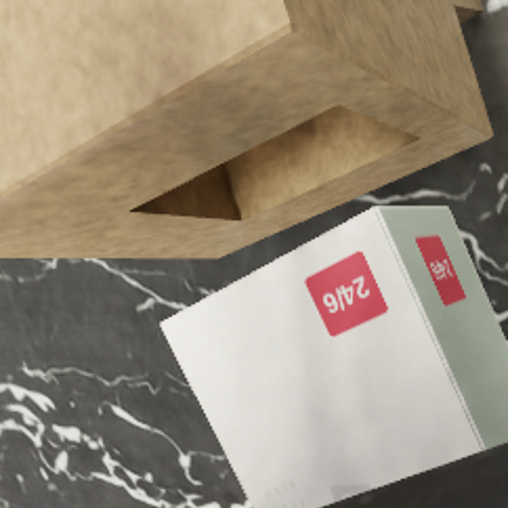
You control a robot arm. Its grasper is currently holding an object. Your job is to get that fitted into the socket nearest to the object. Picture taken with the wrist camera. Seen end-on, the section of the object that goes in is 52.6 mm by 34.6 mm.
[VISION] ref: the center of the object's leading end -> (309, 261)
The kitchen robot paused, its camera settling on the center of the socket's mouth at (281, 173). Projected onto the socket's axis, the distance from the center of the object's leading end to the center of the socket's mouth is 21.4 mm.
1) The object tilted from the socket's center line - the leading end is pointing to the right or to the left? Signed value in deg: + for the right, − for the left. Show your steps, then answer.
Leading end at (309, 261)
30 mm back along its center line: (372, 395)
If it were straight, that would be at (357, 401)
The difference has a component of 16.7 px to the right
At about 4.88 px/mm, that's 16.7 / 4.88 = 3.4 mm
Its rear end leans asin(3.4 / 30) = 7° that way, so its leading end points to the left
Answer: -7
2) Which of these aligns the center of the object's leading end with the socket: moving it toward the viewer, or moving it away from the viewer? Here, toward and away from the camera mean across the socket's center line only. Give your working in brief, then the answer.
Leading end at (309, 261), socket at (281, 173)
Gap along the axis ≈ 21.4 mm
Pushed straight in, it lands at (274, 157)
Its miss has a component of 17.3 px toward the viewer
Scale that way ≈ 1.6 px/mm
Offset = 17.3 / 1.6 = 10.8 mm
Answer: Away
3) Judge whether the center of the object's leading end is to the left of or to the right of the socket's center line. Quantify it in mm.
0.3 mm left
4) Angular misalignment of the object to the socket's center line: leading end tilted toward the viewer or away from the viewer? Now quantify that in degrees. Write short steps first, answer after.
If it were straight, the object would be seen about 80° from end-on
It's seen about 81° from end-on
Its rear end leans 81 - 80 = 1° away from the viewer, so its leading end points toward the viewer
Answer: 1° toward
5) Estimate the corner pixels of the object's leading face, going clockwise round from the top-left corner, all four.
(157, 323), (376, 203), (448, 204), (264, 300)
